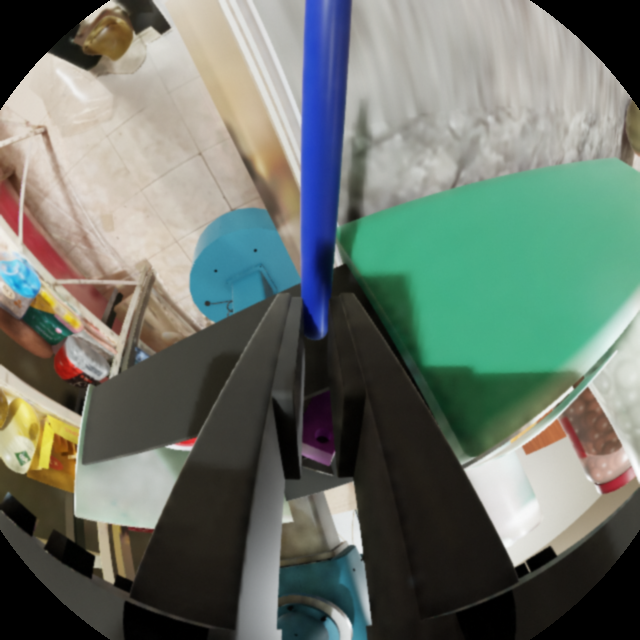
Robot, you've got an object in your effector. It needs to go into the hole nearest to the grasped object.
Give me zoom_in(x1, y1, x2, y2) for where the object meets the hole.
zoom_in(130, 220, 450, 540)
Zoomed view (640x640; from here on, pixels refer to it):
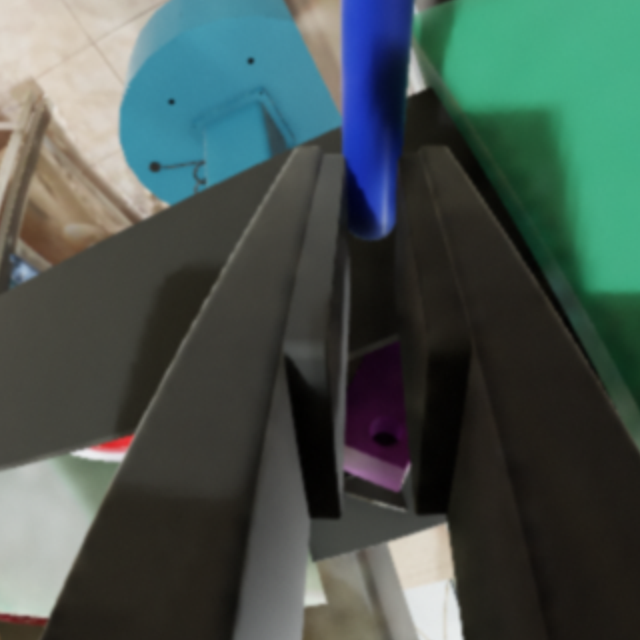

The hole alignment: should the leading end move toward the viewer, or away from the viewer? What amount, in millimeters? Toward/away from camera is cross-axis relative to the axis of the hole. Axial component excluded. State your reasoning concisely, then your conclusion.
Leading end at (369, 226), hole at (385, 430)
Gap along the axis ≈ 102.8 mm
Pushed straight in, it lands at (362, 437)
Its miss has a component of 8.7 px toward the viewer
Scale that way ≈ 2.87 px/mm
Offset = 8.7 / 2.87 = 3.0 mm
So: 3.0 mm away

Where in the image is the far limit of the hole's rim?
(387, 416)

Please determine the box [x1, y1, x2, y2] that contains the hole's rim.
[369, 416, 402, 446]

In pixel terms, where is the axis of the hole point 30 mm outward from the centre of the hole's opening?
(391, 395)

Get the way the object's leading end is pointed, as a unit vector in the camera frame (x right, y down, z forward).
[-0.04, 0.70, 0.72]

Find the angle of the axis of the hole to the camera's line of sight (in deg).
19
